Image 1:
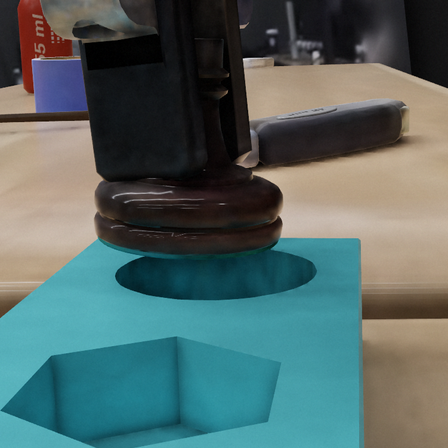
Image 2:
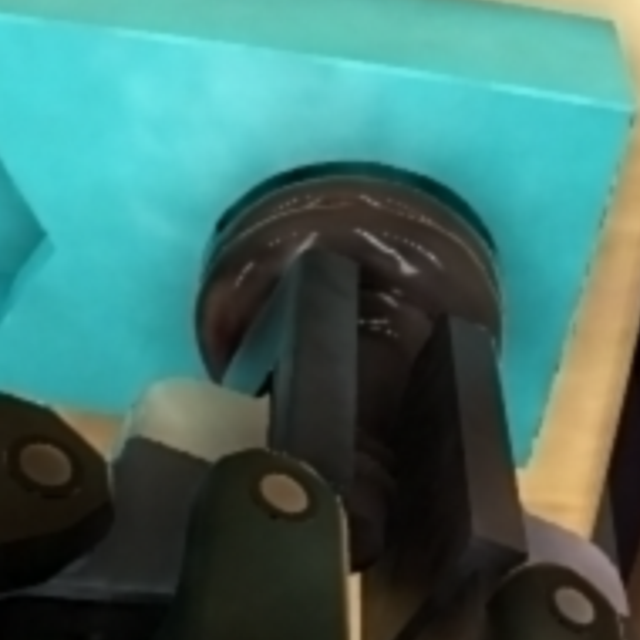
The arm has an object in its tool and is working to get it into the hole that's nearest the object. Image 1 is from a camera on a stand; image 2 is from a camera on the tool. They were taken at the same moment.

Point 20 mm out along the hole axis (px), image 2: [343, 397]
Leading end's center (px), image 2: [352, 292]
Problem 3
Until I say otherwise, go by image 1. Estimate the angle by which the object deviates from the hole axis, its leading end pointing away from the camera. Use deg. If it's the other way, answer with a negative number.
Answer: 0.8
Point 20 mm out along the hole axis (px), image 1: [211, 170]
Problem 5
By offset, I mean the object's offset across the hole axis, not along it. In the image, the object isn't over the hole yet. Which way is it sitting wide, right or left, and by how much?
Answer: Left, 5 mm
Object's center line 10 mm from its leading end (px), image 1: [189, 187]
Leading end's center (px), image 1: [188, 237]
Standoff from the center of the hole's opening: 7 mm
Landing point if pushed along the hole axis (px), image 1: [189, 270]
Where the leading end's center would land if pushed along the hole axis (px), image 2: [355, 260]
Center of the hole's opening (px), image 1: [215, 270]
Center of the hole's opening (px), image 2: [352, 292]
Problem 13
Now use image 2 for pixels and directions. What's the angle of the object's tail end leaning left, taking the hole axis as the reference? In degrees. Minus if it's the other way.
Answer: 0.5
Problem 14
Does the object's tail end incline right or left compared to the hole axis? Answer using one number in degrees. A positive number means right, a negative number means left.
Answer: -0.5
